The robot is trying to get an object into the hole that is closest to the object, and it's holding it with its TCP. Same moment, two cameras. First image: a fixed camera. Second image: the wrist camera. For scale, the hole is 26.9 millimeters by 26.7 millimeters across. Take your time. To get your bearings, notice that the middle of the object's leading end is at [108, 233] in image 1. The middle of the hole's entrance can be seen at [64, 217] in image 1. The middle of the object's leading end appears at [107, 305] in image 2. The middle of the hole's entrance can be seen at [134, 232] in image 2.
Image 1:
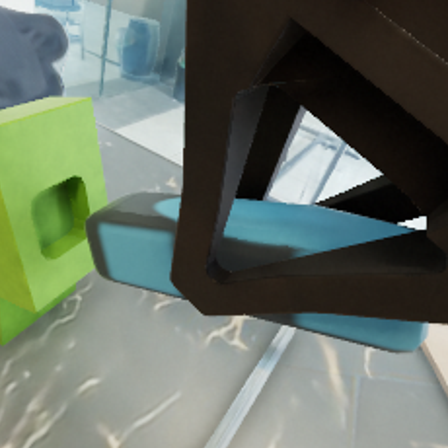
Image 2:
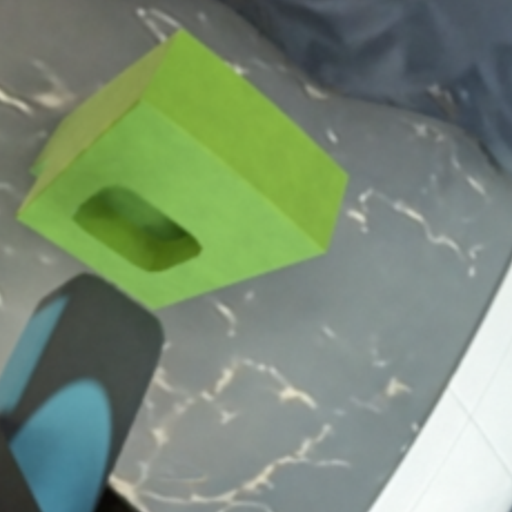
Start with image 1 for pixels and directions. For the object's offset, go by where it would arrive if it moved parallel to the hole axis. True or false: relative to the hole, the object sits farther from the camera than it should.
True

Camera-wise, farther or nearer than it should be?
Farther

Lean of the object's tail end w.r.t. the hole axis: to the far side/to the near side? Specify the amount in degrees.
4° to the near side

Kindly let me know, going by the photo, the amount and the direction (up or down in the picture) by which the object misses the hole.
Down, 1.5 mm

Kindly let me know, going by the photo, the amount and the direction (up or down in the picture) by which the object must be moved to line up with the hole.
Up, 1.5 mm

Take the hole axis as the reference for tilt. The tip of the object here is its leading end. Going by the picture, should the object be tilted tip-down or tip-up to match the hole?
tip-up

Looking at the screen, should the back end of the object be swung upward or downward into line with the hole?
downward
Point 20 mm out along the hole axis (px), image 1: [105, 228]
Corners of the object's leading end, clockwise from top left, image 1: [78, 218], [122, 192], [133, 245], [93, 276]
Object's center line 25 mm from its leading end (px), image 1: [167, 243]
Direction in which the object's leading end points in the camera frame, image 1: [-0.78, -0.12, 0.61]
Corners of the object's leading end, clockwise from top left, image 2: [46, 291], [89, 262], [172, 321], [122, 342]
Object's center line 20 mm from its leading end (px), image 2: [73, 379]
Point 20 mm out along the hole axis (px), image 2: [99, 302]
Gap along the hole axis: 17.7 mm
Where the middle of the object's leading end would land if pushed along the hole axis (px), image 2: [137, 244]
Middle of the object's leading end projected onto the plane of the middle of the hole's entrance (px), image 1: [72, 224]

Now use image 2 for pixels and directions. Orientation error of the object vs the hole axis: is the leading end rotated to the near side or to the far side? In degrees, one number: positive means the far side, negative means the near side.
5

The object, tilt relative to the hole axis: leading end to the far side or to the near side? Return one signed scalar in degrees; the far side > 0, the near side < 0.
5
